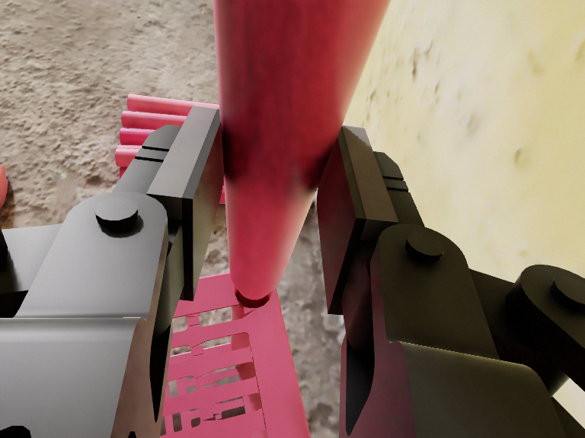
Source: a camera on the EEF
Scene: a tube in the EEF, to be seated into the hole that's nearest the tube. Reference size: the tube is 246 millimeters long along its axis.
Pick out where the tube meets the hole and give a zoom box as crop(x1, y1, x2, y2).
crop(190, 210, 330, 350)
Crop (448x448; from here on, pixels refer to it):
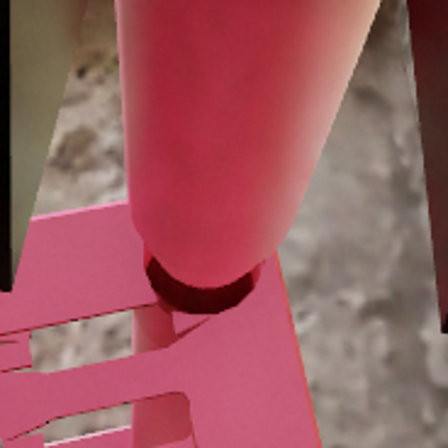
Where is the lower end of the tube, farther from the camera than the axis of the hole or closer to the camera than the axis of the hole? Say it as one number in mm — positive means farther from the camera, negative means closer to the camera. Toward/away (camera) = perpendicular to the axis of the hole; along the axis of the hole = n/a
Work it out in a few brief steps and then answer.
Lower end at [207, 232], hole at [203, 255]
Gap along the axis ≈ 22.7 mm
Pushed straight in, it lands at [200, 270]
Its miss has a component of 15.3 px closer to the camera
Scale that way ≈ 5.52 px/mm
Offset = 15.3 / 5.52 = 2.8 mm
=> -2.8
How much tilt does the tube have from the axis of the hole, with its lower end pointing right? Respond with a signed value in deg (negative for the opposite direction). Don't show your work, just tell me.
0
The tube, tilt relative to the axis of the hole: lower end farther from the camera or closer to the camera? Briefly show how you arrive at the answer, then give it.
If it were straight, the tube would be seen about 17° from end-on
It's seen about 14° from end-on
Its back end leans 17 - 14 = 3° closer to the camera, so its lower end points farther from the camera
=> Farther
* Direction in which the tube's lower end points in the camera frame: [-0.12, 0.39, 0.91]
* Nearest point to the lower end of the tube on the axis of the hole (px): [210, 216]
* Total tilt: 3°
